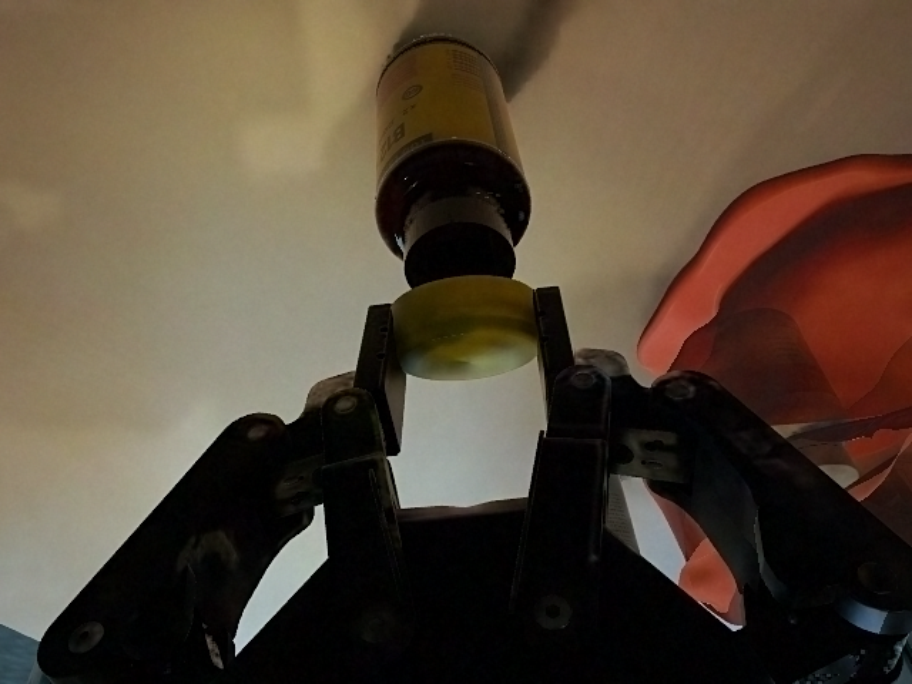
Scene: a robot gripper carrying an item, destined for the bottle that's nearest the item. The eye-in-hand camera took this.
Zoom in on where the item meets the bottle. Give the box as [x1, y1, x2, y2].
[330, 140, 600, 410]
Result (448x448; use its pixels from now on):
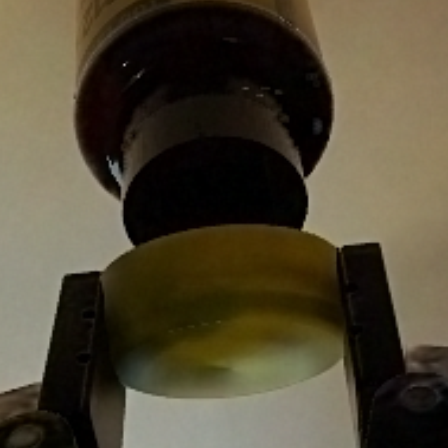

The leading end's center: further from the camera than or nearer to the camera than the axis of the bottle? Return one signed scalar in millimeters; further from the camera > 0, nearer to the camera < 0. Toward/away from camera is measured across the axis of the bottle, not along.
-1.8

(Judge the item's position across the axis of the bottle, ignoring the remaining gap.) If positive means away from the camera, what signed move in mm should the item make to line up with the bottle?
+1.8 mm

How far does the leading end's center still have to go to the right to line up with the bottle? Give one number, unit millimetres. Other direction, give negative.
0.4

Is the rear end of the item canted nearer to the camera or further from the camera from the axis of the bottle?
Further
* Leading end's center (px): (220, 279)
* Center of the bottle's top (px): (215, 212)
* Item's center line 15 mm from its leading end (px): (230, 365)
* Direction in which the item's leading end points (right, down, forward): [-0.10, -0.93, 0.36]
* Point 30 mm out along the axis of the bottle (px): (229, 335)
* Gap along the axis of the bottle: 19.1 mm
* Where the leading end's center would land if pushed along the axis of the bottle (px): (212, 204)
